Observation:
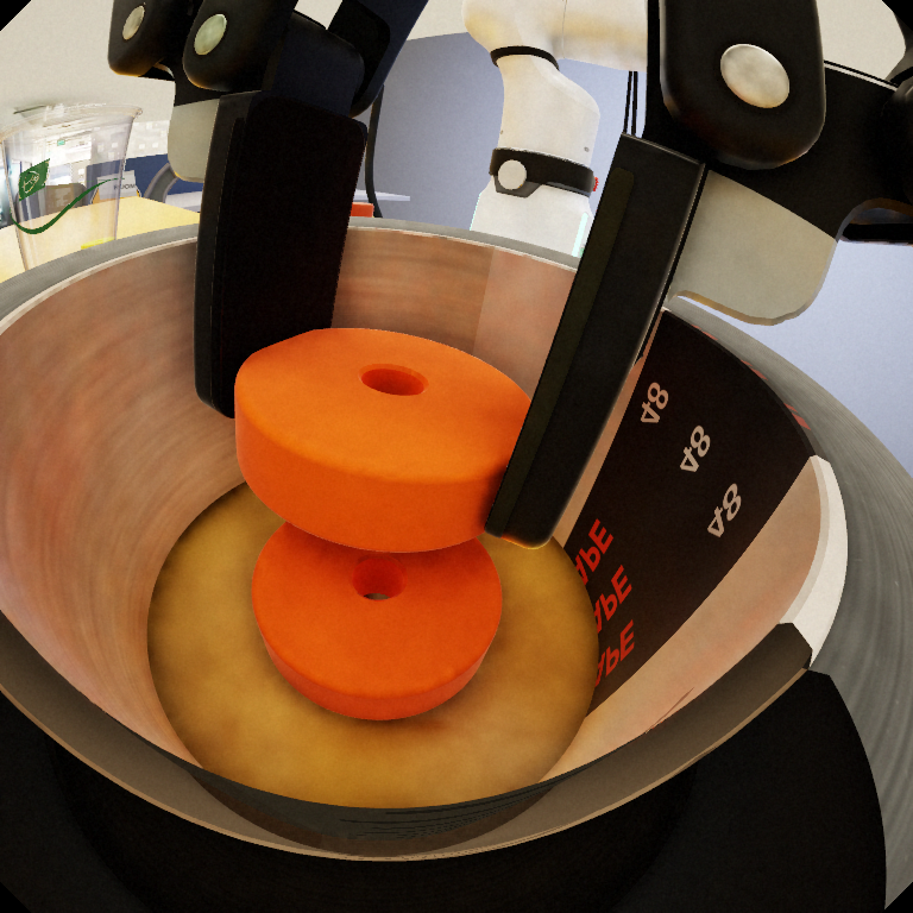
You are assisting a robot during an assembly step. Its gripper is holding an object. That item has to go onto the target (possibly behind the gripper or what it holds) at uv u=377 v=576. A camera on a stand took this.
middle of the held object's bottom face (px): (380, 449)
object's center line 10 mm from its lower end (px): (393, 378)
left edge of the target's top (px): (252, 564)
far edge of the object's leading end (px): (386, 388)
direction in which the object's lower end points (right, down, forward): [-0.24, 0.81, 0.53]
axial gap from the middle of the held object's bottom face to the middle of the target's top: 16.4 mm
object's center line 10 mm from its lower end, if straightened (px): (386, 379)
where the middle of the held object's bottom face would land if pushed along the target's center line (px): (374, 537)
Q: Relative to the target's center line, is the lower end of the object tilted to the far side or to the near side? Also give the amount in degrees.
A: near side, 2°
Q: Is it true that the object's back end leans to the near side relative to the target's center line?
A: no
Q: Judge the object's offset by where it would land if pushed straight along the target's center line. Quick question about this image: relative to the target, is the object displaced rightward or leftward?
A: It's displaced leftward.
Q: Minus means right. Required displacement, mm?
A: -0.8 mm
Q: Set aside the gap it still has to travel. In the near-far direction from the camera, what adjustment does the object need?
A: Move it nearer the camera.
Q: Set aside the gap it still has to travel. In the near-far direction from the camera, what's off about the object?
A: It's too far from the camera.
